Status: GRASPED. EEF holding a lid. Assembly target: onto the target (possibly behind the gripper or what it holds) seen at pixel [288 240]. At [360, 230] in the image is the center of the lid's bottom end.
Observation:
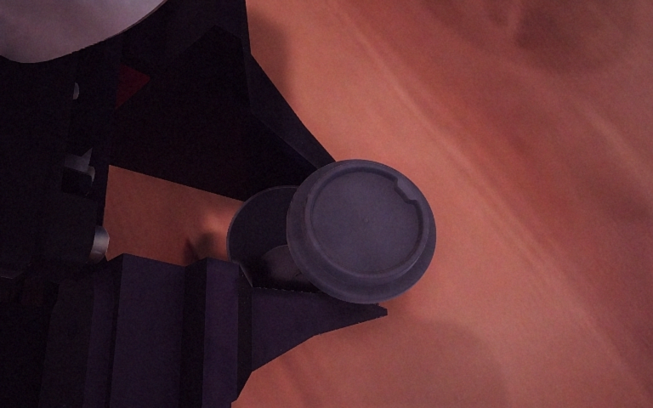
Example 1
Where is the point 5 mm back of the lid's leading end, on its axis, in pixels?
[364, 222]
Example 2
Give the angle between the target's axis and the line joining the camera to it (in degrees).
20°
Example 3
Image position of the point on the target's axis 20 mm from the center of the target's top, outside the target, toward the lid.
[288, 209]
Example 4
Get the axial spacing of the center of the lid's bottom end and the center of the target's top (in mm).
5 mm
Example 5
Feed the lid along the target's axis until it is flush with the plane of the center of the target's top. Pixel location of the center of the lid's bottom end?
[358, 237]
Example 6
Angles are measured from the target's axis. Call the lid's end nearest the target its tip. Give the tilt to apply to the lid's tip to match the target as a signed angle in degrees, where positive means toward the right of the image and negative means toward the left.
+5°
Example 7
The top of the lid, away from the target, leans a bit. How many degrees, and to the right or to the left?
5° to the right
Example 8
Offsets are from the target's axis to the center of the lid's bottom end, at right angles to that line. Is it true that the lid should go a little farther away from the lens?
No
